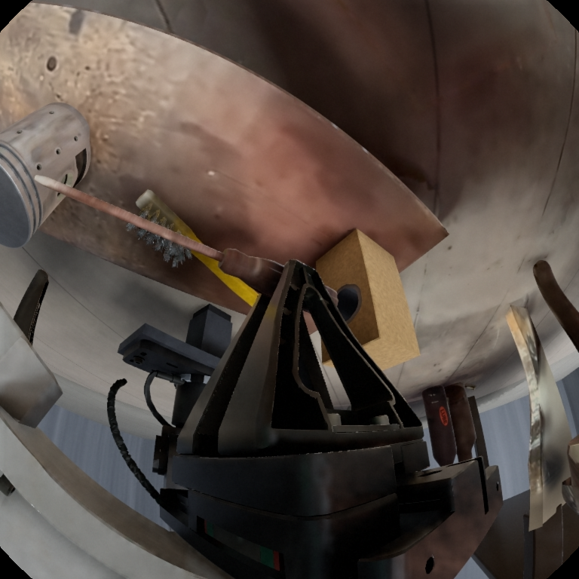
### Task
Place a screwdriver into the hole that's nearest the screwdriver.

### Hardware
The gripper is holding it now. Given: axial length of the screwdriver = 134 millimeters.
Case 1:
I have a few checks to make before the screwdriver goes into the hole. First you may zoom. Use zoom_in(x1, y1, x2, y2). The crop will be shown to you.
zoom_in(250, 210, 440, 400)
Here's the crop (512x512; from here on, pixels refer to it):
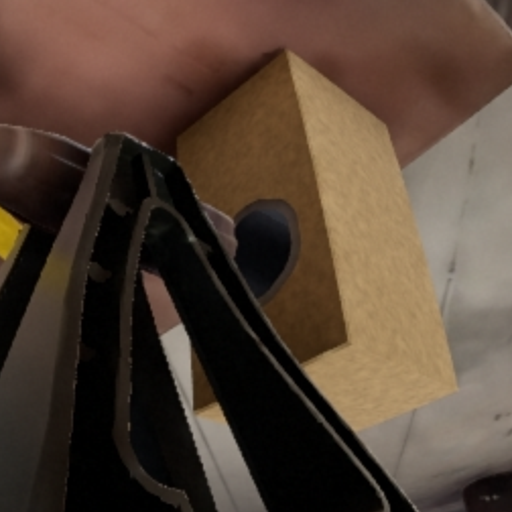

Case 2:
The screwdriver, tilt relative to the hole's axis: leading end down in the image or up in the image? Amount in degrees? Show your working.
Leading end at (216, 255)
30 mm back along its center line: (73, 193)
If it were straight, that would be at (74, 188)
The difference has a component of 4.7 px down in the image
At about 6.61 px/mm, that's 4.7 / 6.61 = 0.7 mm
Its rear end leans asin(0.7 / 30) = 1° that way, so its leading end points up in the image
Answer: up, 1 degree

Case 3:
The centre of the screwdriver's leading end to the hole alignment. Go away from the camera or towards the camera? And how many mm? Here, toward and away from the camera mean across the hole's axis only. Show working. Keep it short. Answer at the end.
Leading end at (216, 255), hole at (253, 254)
Gap along the axis ≈ 15.4 mm
Pushed straight in, it lands at (274, 282)
Its miss has a component of 31.6 px towards the camera
Scale that way ≈ 3.47 px/mm
Offset = 31.6 / 3.47 = 9.1 mm
Answer: away, 9.1 mm

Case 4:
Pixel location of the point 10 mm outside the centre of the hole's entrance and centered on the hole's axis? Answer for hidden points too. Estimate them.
(217, 236)

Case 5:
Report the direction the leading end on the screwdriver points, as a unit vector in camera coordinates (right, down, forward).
[0.80, 0.34, 0.50]
